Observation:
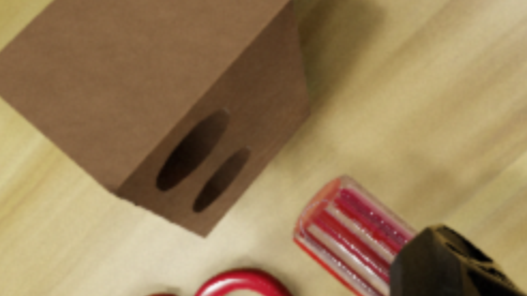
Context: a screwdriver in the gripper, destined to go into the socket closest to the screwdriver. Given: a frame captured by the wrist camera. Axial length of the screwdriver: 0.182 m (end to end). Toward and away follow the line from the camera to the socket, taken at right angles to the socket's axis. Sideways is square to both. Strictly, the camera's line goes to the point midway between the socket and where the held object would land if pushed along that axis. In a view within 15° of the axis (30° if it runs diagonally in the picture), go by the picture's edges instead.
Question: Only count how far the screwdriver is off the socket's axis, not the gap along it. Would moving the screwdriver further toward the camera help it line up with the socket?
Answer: Yes
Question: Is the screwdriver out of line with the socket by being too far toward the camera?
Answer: No
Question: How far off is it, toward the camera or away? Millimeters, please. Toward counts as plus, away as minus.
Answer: -3.9 mm
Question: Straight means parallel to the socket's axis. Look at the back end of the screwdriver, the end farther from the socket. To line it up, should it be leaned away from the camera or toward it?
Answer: Away
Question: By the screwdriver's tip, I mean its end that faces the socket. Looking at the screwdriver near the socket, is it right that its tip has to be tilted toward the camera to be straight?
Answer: Yes
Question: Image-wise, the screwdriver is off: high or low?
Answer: High
